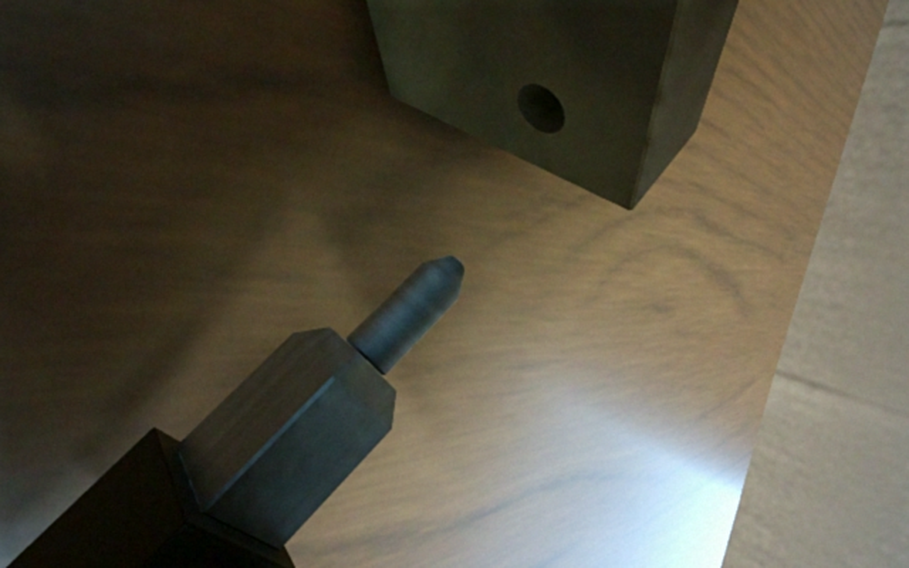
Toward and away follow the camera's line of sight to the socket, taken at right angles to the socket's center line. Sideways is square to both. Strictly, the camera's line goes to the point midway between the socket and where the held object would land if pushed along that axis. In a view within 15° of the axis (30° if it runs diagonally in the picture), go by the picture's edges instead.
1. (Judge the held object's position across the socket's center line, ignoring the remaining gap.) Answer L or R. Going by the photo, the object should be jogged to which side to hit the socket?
L
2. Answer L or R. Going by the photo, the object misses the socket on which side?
R
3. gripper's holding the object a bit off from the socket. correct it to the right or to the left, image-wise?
to the left
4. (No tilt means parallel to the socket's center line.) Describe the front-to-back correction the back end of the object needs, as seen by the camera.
Leaning toward the camera
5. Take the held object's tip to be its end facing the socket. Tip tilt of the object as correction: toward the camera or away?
As correction, the tip should be tilted 8° away from the camera.
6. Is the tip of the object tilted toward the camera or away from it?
toward
